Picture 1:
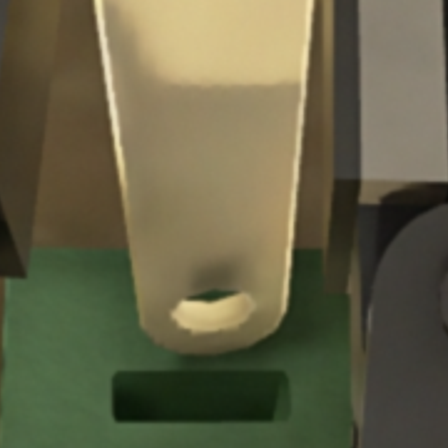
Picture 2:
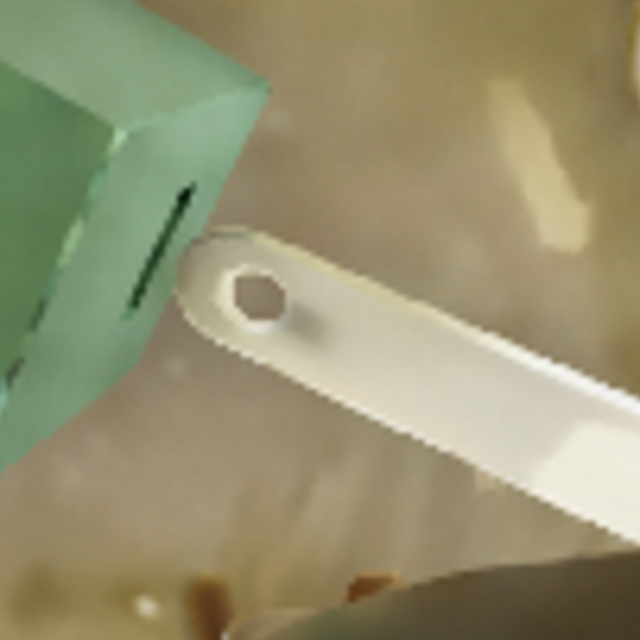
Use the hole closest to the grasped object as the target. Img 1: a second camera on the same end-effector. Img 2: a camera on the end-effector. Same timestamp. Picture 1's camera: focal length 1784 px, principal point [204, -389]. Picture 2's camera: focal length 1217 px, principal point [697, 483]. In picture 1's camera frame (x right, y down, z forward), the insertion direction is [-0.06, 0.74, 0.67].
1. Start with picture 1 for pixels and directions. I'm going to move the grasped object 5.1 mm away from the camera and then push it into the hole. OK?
No. That move goes the wrong way. Swing the grasped object's tail end 4° right, pivoting on its leading end. Turn it 4° clockwise, as seen from its tail end. Shift the grasped object 5.1 mm towards the camera. Then push it straight in.
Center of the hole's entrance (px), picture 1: [201, 396]
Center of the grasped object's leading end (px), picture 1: [213, 342]
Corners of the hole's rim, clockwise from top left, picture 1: [111, 370], [288, 370], [292, 421], [111, 422]
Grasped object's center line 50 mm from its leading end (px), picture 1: [206, 67]
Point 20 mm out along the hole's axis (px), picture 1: [213, 303]
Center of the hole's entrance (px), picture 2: [157, 254]
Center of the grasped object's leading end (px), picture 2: [178, 260]
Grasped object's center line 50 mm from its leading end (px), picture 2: [558, 435]
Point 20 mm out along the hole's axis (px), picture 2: [317, 341]
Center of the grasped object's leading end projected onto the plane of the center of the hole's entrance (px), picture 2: [168, 254]
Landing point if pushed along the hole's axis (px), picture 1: [212, 348]
